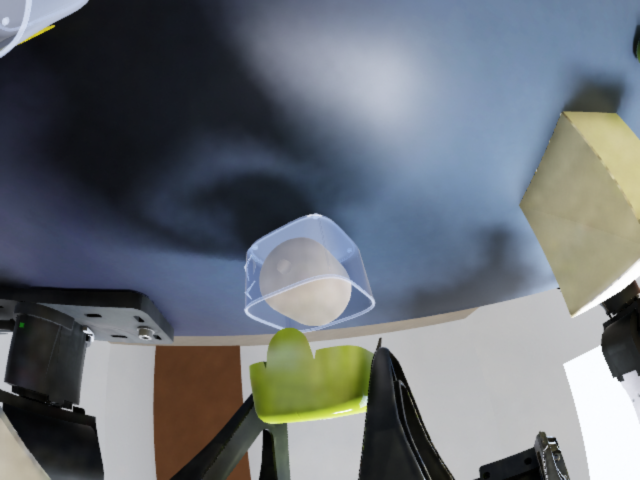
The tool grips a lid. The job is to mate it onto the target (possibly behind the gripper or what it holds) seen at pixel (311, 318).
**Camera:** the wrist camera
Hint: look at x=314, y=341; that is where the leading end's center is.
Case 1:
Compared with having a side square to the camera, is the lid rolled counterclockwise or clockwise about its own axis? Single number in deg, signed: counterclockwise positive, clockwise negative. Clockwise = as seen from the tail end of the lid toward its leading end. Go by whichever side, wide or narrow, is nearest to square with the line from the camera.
+23.1

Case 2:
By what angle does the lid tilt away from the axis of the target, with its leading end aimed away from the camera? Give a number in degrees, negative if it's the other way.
-0.8

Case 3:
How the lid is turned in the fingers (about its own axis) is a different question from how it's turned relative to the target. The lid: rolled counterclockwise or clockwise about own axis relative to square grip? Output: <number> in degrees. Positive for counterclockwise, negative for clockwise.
-6.7

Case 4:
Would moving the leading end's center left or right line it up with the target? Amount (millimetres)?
0.2 mm right

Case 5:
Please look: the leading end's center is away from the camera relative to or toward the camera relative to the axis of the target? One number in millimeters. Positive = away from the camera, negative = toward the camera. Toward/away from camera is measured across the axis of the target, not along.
-0.1
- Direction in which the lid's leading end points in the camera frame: [-0.14, -0.81, 0.58]
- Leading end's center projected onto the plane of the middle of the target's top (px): x=311, y=318
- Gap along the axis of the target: 9.9 mm
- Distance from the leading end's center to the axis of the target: 0.2 mm
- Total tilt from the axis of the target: 0.9°
